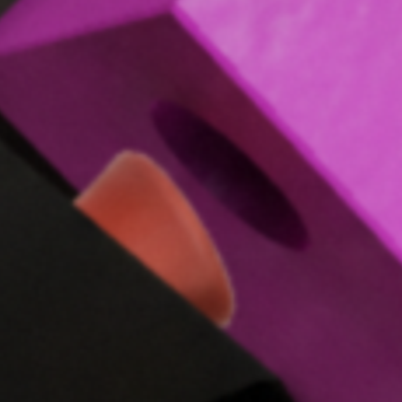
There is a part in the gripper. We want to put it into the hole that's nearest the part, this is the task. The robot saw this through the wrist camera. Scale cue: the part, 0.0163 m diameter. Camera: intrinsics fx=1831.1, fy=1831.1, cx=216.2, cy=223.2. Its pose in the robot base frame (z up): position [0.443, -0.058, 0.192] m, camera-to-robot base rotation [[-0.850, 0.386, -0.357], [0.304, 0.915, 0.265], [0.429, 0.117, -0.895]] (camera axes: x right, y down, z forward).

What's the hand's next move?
Tilt the part's rear end 16° right, pivoting on its leading end. Shift the part 3.4 mm farther from the camera. Then push it straight in.
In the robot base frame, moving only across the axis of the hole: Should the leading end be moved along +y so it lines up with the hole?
yes
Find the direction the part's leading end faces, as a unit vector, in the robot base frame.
[-0.99, -0.14, 0.08]
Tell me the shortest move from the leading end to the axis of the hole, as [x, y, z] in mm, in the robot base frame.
[-0.4, 0.8, -3.3]
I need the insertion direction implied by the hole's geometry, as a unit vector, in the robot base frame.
[-0.92, -0.39, 0.00]
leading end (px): (182, 234)
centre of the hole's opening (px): (228, 176)
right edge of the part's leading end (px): (235, 320)
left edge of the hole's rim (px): (149, 102)
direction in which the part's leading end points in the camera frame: [0.83, -0.50, 0.24]
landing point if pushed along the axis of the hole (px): (239, 172)
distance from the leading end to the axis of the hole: 3.5 mm
